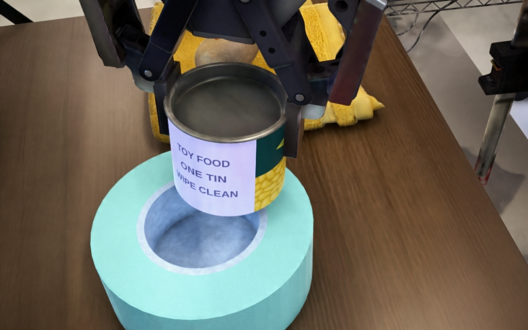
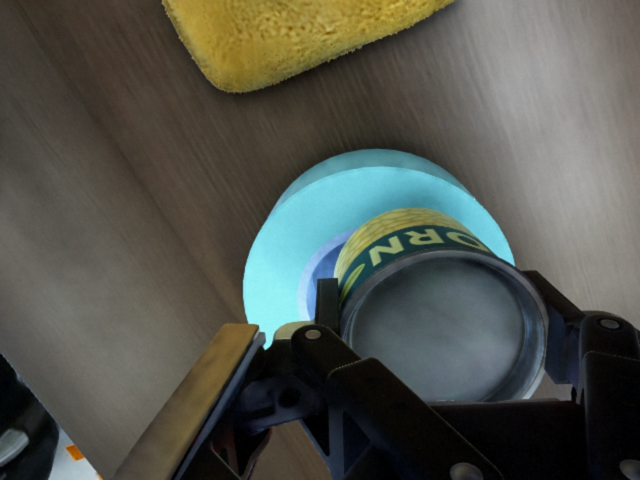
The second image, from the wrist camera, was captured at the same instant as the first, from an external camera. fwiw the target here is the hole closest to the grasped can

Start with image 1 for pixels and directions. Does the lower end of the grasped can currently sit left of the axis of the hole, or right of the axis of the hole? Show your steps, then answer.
Leading end at (229, 175), hole at (202, 219)
Gap along the axis ≈ 19.7 mm
Pushed straight in, it lands at (232, 197)
Its miss has a component of 33.4 px right
Scale that way ≈ 1.69 px/mm
Offset = 33.4 / 1.69 = 19.8 mm
=> right

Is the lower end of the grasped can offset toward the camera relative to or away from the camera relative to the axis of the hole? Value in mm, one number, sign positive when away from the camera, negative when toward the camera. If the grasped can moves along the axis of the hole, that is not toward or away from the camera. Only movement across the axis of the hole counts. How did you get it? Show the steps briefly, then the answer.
Image 1: leading end at (229, 175), hole at (202, 219)
Image 2: leading end at (409, 280), hole at (376, 301)
Let g be the gap along the axis, d the offset away from image 1's camera, and s the offset to the right in image 1
s ≈ 19.8 mm
In image 1 it looks 22.0 mm out along the axis: 0.64 g + 0.77 d - 0.03 s = 22.0
In image 2 it looks -7.6 mm out along the axis: 0.47 g - 0.83 d - 0.3 s = -7.6
Solving: g = 19.6 mm, d = 13.1 mm
=> +13.1

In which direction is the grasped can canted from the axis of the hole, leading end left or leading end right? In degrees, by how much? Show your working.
Leading end at (229, 175)
50 mm back along its center line: (228, 107)
If it were straight, that would be at (221, 109)
The difference has a component of 7.9 px right
At about 1.93 px/mm, that's 7.9 / 1.93 = 4.1 mm
Its tail end leans asin(4.1 / 50) = 5° that way, so its leading end points left
=> left, 5°
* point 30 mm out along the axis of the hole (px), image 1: (195, 185)
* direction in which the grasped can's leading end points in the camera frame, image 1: [-0.03, 0.72, 0.70]
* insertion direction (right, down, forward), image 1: [0.05, 0.70, 0.72]
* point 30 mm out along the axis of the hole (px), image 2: (380, 335)
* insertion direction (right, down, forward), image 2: [0.07, -0.35, 0.94]
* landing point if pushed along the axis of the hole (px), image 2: (404, 262)
